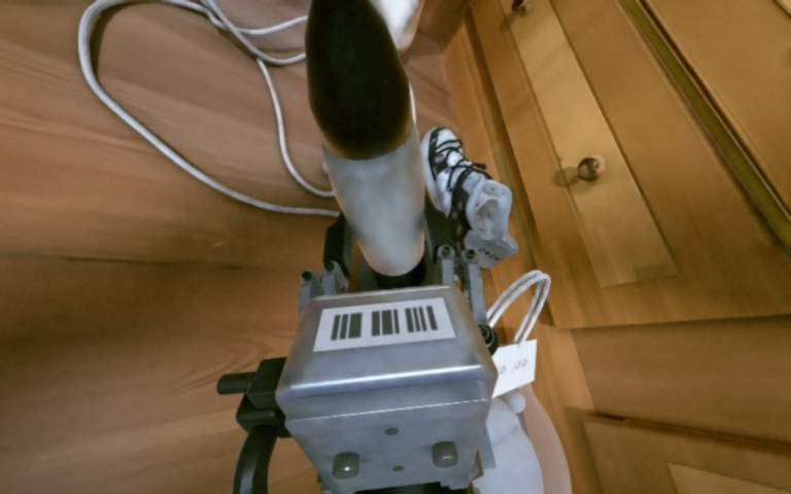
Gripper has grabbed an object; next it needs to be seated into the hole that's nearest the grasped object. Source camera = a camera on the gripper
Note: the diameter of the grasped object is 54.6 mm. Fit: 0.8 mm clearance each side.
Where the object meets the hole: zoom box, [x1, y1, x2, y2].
[210, 0, 620, 410]
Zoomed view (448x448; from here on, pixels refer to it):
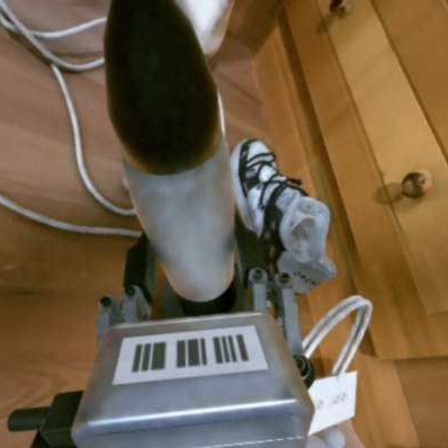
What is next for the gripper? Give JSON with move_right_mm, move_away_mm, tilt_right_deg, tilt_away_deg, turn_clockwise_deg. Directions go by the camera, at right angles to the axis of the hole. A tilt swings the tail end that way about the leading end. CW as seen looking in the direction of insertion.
{"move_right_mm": 0.5, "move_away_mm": -5.7, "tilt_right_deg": 0, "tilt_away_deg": 1, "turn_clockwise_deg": 0}
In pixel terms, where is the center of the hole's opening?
(206, 292)
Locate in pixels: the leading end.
(201, 273)
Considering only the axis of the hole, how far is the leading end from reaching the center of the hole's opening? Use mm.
Can't tell exactly from this far: probably 14 to 40 mm. A closer look would help.
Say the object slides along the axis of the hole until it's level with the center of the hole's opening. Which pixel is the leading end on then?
(204, 287)
